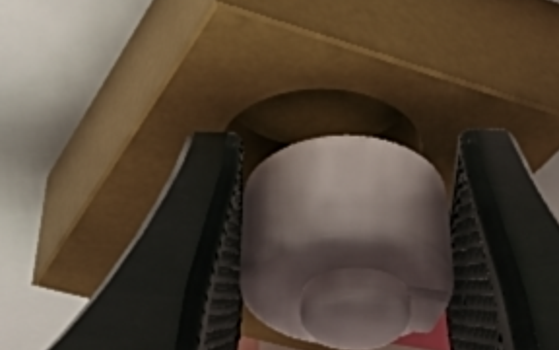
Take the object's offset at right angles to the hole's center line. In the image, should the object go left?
Yes
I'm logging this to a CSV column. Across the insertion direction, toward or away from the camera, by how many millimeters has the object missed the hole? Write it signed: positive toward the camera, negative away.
4
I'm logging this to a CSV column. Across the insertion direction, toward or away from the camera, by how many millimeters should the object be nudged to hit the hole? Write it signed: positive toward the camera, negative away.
-4
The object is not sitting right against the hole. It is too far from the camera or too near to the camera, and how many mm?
Too near to the camera, by 4 mm.
